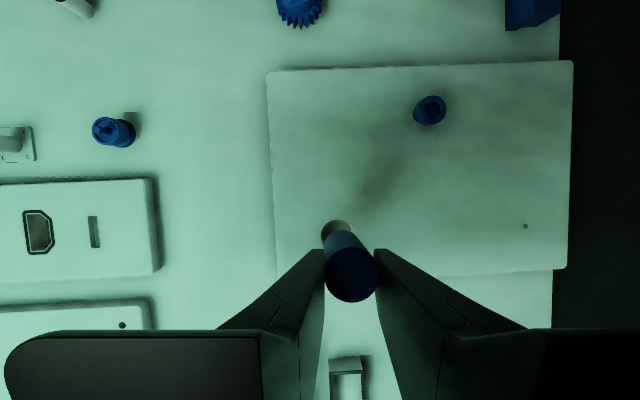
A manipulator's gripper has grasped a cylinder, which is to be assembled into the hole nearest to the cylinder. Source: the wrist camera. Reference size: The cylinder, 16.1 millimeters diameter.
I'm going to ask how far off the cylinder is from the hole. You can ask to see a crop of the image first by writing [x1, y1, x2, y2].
[270, 190, 400, 320]
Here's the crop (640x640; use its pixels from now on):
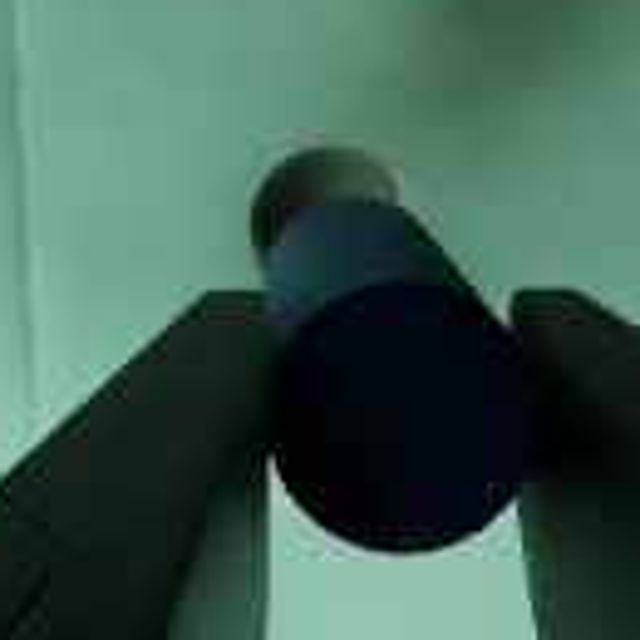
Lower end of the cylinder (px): (354, 287)
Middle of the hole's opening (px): (333, 226)
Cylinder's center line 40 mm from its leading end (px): (391, 386)
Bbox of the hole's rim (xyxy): [251, 145, 415, 307]
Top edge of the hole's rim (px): (333, 144)
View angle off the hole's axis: 13°
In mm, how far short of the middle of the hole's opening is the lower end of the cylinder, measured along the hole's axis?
Can't tell exactly from nearly end-on: about 14 to 32 mm. A side view would help.
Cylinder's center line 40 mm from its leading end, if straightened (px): (414, 441)
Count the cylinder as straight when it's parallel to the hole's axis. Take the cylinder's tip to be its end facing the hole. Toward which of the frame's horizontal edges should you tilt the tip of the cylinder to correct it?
Toward the top edge
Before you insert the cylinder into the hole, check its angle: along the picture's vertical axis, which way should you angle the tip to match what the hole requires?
Up
